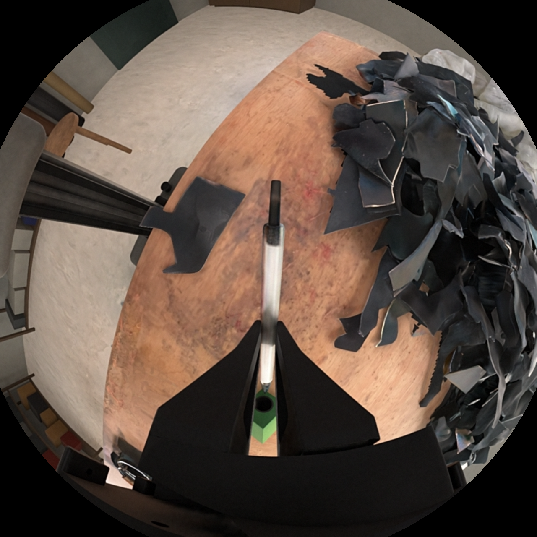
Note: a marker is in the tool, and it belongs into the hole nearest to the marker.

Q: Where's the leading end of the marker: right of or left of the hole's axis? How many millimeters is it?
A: Right, 1 mm
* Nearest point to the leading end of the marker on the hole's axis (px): (263, 401)
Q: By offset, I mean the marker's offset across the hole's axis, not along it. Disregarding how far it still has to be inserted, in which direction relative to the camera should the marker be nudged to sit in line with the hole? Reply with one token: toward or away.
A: toward
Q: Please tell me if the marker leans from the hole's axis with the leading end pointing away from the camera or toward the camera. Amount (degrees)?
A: Toward, 1 degree
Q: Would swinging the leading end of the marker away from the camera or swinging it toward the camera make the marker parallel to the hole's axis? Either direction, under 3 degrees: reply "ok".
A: ok
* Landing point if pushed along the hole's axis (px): (264, 396)
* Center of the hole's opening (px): (263, 404)
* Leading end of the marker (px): (265, 393)
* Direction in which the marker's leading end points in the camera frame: [-0.04, 0.90, 0.44]
